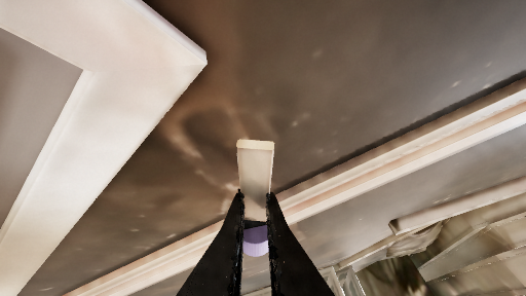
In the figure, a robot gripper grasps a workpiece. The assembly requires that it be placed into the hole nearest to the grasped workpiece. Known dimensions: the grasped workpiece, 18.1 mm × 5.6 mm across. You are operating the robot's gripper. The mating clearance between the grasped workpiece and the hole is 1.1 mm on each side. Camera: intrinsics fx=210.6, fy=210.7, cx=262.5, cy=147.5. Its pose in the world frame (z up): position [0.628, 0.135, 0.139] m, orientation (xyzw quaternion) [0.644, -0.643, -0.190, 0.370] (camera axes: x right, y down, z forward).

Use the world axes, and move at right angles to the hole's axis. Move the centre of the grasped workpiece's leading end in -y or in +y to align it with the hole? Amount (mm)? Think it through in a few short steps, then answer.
Move right ≈ 0.4 mm, along [0.08, -0.97, 0.21]
Move away from the camera ≈ -0.3 mm, along [0.02, -0.21, -0.98]
y: 0.4 × -0.97 + -0.3 × -0.21 = -0.3 mm
So: -y, 0.3 mm
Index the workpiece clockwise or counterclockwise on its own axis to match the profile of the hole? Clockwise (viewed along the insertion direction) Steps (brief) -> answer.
Across its leading end, its midline runs from (243, 216) to (267, 218)
Matched to the hole, that would run from (243, 219) to (266, 214)
So it's rolled about 17° clockwise
So: counterclockwise
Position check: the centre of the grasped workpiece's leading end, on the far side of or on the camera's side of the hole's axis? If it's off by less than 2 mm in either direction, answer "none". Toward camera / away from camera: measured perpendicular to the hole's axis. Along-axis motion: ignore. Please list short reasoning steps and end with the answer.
Leading end at (255, 217), hole at (255, 221)
Gap along the axis ≈ 8.0 mm
Pushed straight in, it lands at (255, 221)
Its miss has a component of 0.3 px away from the camera
Scale that way ≈ 1.23 px/mm
Offset = 0.3 / 1.23 = 0.2 mm
So: none
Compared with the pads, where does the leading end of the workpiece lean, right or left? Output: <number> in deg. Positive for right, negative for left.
-1
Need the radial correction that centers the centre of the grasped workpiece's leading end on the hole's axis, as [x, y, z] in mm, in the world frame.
[0.0, -0.3, 0.3]
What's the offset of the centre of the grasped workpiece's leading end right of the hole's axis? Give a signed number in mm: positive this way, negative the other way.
-0.4
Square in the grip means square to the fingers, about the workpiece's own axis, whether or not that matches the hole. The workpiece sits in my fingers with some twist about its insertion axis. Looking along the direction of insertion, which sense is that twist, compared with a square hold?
Clockwise
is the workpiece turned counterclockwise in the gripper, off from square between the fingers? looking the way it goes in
no
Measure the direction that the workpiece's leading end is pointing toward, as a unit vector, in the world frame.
[-1.00, -0.08, 0.00]
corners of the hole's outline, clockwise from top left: (242, 219), (267, 214), (269, 224), (243, 229)
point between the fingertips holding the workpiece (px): (255, 194)
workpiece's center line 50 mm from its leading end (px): (255, 180)
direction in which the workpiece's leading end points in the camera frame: [-0.03, 0.67, 0.74]
